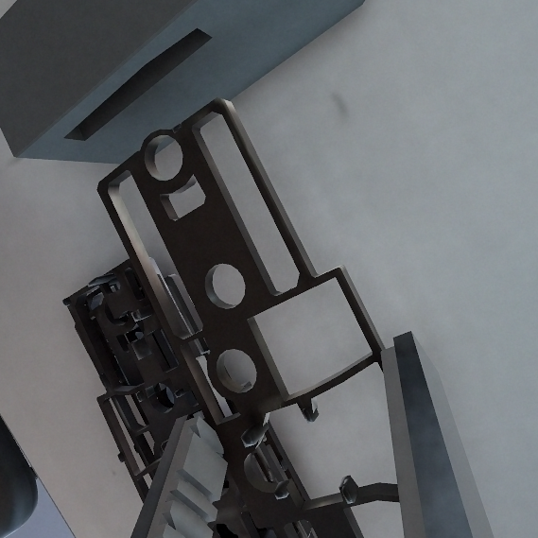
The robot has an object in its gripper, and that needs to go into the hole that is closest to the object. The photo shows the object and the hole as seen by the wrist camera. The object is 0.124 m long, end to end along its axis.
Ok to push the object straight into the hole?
Yes. It's lined up and straight, so push it straight in.

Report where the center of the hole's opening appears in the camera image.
[132, 89]

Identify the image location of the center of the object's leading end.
[153, 135]

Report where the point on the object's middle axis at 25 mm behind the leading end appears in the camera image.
[202, 236]

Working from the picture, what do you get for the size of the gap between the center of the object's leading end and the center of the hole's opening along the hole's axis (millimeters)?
12

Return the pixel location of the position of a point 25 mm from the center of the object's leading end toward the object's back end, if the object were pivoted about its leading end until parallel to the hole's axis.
[202, 235]

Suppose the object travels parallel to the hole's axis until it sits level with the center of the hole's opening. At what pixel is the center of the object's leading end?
[131, 90]

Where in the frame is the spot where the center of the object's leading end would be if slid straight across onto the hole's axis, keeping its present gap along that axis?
[154, 135]

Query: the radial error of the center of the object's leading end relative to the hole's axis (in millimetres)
0
